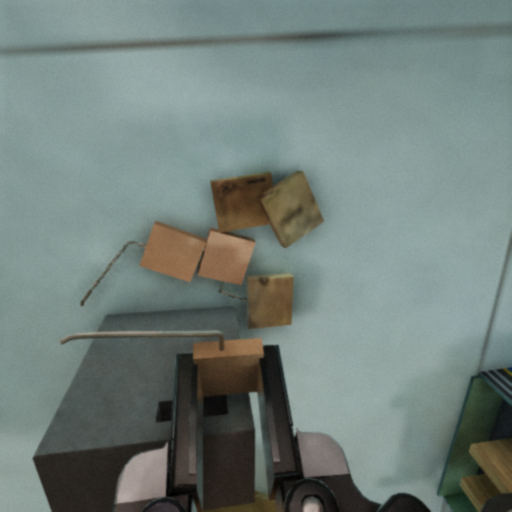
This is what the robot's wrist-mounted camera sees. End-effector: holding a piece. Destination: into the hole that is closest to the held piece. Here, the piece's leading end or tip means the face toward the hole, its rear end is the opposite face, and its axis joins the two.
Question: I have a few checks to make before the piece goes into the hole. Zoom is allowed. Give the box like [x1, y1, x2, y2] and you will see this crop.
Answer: [70, 240, 300, 470]
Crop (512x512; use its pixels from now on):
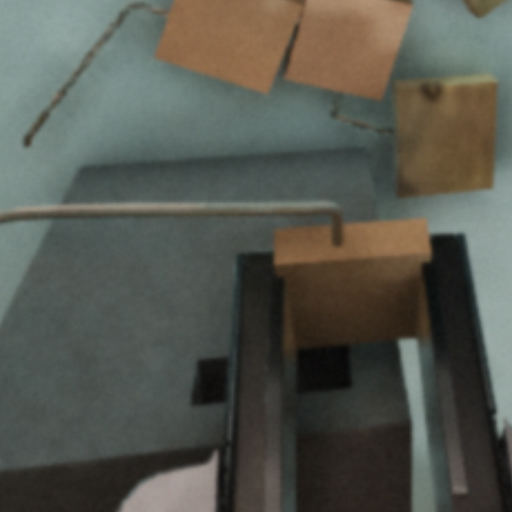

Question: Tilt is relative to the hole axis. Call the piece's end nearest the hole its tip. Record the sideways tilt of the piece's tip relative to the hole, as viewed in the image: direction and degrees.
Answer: Right, 2°

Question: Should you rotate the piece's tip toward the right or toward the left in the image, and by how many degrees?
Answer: Toward the left, 2°

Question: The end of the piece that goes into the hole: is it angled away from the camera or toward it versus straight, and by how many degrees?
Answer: Away from the camera, 20°

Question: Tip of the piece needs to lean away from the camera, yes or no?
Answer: No

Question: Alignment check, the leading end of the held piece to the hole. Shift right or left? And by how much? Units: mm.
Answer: Left, 13 mm

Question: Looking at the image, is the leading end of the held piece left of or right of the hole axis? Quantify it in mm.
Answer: Right, 13 mm
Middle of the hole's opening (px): [273, 373]
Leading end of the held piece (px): [355, 326]
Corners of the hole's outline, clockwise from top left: [197, 359], [349, 343], [352, 387], [189, 406]
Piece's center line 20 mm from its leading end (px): [353, 258]
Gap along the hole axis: 6 mm
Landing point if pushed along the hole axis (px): [356, 357]
